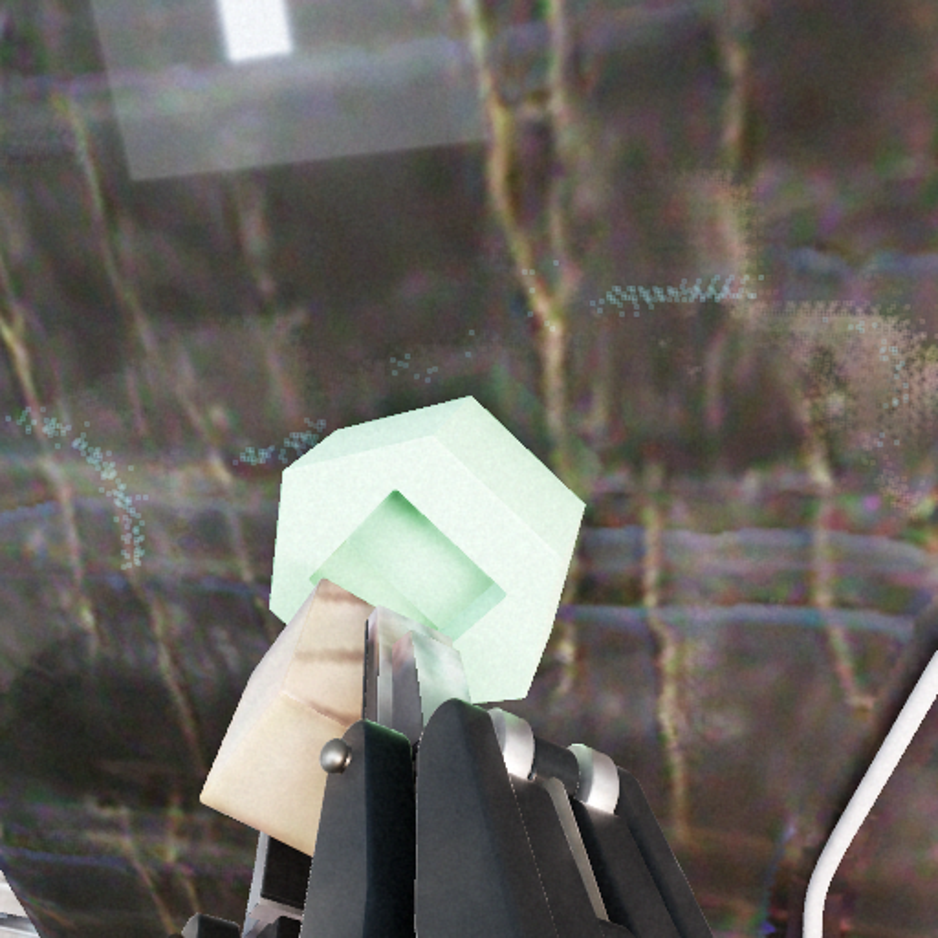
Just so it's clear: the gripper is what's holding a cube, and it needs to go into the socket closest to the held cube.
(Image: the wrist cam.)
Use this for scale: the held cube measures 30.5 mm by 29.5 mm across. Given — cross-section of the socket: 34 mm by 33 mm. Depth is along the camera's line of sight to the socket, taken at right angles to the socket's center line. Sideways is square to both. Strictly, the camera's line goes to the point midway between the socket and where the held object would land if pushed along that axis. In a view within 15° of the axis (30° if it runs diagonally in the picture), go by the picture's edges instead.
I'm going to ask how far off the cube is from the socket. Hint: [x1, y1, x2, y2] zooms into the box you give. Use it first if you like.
[210, 410, 640, 840]
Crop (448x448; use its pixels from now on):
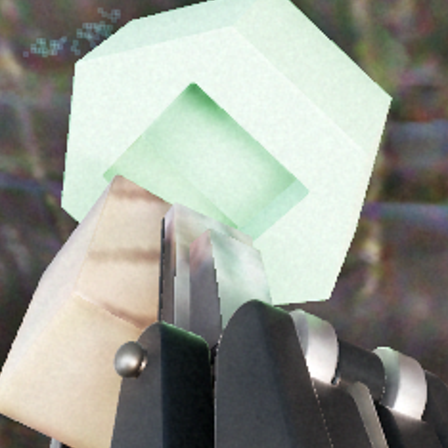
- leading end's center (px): (143, 260)
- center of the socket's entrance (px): (202, 183)
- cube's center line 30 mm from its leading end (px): (112, 375)
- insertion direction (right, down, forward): [0.29, -0.36, 0.89]
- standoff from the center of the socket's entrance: 18.6 mm
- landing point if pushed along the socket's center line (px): (179, 211)
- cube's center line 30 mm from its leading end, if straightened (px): (69, 360)
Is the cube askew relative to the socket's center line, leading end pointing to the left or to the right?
left
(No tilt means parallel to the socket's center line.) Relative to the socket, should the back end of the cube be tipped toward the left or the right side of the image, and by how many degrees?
Toward the left side, 13.8 degrees
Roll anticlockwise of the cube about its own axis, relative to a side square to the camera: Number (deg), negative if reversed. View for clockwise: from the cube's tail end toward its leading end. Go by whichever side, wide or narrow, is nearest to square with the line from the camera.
-18.5
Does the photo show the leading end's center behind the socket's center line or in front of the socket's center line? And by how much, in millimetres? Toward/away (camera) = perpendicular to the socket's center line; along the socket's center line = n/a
behind, 9.6 mm
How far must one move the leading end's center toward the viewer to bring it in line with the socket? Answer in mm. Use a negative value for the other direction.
+9.6
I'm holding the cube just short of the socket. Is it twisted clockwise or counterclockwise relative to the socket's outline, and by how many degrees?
Counterclockwise, 6.1 degrees.
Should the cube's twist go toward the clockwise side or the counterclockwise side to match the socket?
clockwise
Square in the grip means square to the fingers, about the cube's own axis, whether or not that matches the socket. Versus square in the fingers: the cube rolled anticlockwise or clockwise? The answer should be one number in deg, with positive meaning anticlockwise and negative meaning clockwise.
0.0
